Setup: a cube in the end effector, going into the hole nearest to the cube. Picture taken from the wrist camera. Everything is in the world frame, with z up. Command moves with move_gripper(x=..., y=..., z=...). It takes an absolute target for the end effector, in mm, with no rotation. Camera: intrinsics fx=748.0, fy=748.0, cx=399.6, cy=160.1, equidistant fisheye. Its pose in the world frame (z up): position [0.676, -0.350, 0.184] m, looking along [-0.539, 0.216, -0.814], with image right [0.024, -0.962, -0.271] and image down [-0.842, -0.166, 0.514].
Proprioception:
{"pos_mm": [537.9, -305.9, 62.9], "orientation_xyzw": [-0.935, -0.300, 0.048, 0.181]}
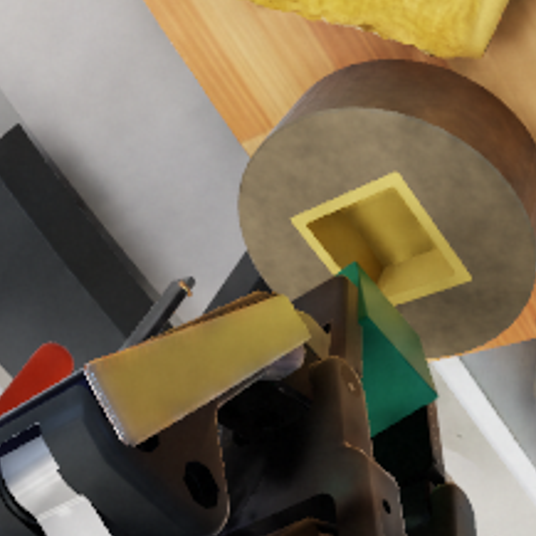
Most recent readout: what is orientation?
[-0.935, -0.300, 0.048, 0.181]
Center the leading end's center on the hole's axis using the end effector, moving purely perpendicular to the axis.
move_gripper(x=547.8, y=-308.7, z=62.9)
